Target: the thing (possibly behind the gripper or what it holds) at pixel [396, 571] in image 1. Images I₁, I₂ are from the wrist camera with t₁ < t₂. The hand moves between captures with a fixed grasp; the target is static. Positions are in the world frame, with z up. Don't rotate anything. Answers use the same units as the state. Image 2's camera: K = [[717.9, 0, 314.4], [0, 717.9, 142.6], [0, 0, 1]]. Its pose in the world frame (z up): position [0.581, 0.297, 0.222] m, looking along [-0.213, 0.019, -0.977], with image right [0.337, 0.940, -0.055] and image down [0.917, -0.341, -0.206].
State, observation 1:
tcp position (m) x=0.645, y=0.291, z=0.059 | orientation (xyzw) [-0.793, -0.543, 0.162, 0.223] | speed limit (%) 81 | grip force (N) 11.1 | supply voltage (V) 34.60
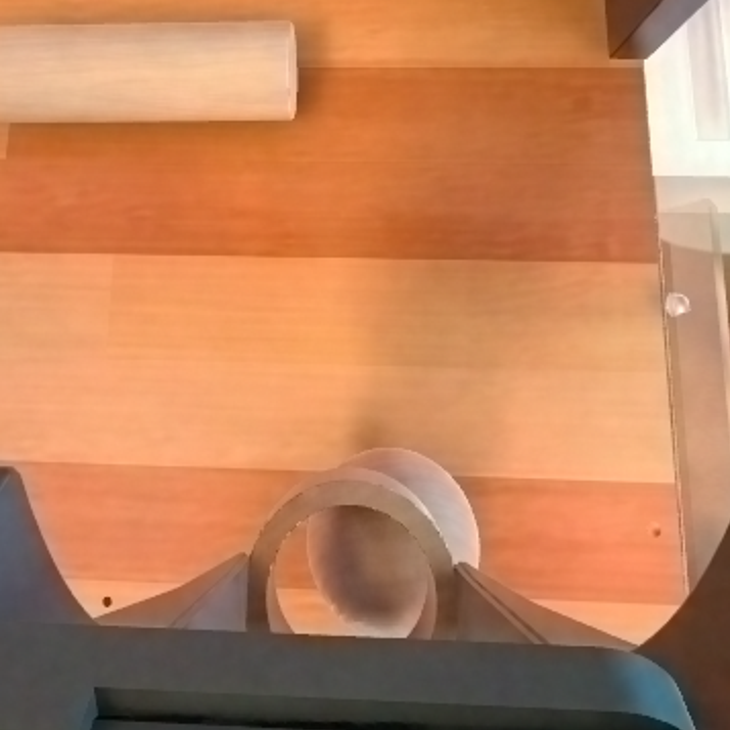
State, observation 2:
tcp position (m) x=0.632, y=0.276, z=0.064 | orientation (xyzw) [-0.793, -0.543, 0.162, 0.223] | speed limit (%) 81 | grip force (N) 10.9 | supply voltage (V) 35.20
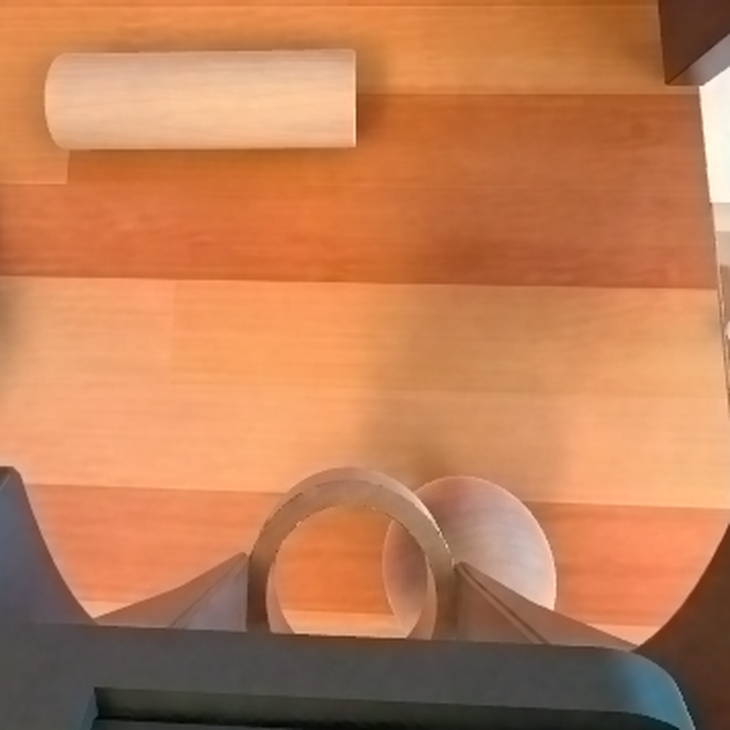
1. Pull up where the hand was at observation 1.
x=0.645, y=0.291, z=0.059
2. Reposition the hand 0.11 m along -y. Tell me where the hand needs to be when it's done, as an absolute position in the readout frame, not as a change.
x=0.632, y=0.166, z=0.064
